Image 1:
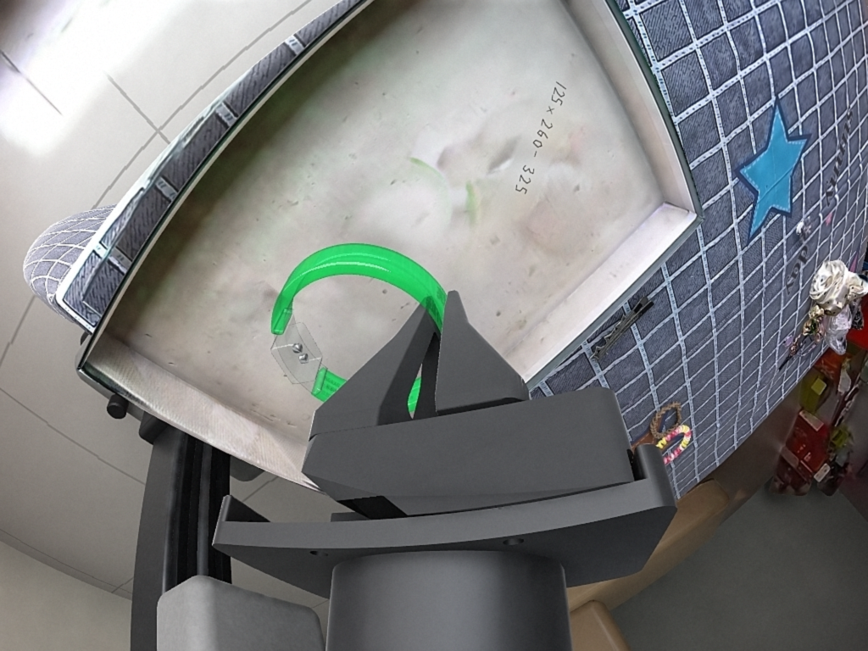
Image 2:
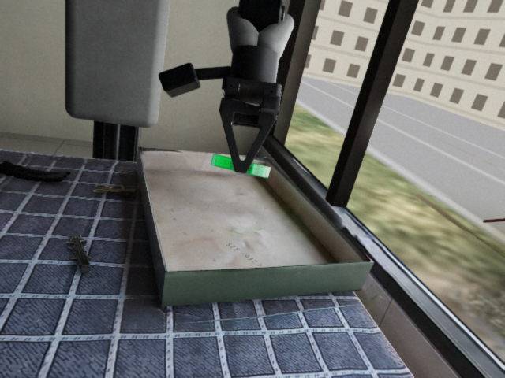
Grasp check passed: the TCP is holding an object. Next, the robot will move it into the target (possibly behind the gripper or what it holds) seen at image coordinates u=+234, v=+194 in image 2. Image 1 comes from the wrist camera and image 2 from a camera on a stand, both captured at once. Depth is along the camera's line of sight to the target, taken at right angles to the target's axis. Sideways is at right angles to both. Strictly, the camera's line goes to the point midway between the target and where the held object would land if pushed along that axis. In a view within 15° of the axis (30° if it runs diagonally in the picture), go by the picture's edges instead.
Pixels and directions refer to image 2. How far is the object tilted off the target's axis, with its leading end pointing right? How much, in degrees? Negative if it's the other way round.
-1
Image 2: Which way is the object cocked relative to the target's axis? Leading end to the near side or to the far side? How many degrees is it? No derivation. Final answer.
near side, 20°
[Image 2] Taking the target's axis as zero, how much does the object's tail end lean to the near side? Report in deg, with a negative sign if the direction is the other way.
-20
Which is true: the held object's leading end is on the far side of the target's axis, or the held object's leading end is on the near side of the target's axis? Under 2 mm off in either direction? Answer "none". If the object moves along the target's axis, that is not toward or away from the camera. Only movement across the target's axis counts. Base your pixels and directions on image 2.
far side
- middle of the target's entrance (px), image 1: x=436, y=271
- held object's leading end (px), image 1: x=367, y=327
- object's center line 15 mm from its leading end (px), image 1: x=362, y=352
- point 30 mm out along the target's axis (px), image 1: x=460, y=304
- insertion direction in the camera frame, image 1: [-0.31, -0.52, 0.79]
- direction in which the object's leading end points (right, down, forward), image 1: [0.03, -0.62, 0.78]
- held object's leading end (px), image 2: x=239, y=171
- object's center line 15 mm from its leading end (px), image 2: x=242, y=160
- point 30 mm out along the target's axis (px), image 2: x=239, y=172
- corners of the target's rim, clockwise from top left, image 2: x=139, y=147, x=266, y=157, x=370, y=261, x=167, y=273
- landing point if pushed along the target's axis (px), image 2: x=237, y=183
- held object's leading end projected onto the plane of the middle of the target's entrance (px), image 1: x=360, y=306
